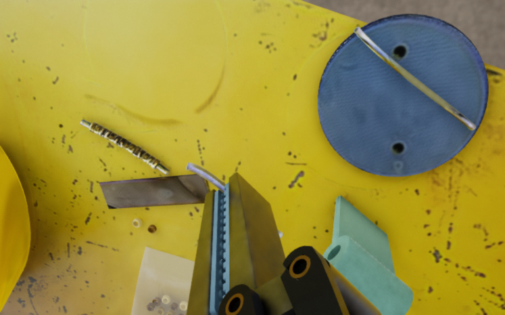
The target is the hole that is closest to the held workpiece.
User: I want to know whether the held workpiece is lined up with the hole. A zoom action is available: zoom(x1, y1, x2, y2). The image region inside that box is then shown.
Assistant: zoom(260, 200, 360, 300)
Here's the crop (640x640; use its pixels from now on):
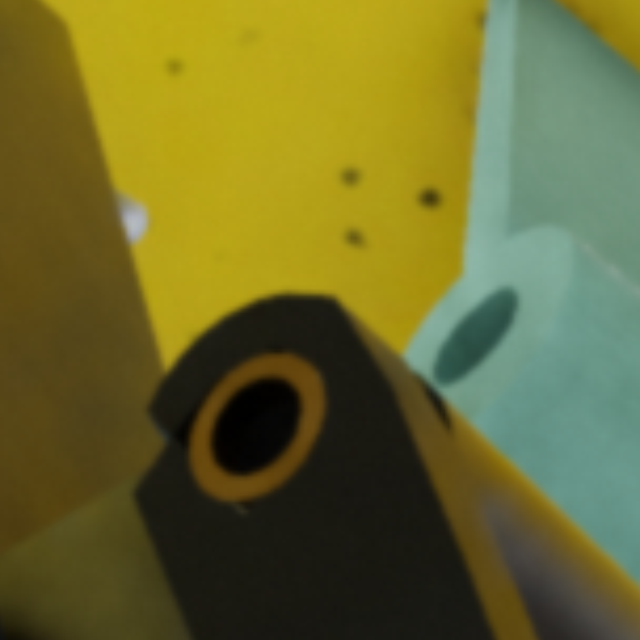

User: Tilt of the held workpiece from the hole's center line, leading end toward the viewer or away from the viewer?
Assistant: Away

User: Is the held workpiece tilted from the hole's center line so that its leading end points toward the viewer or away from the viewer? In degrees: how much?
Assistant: 23° away
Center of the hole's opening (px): (475,336)
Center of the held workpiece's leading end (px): (136,229)
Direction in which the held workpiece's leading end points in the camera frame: [0.67, 0.61, 0.43]
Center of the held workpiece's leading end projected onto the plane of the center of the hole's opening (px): (392,443)
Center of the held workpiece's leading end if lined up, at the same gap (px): (220,123)
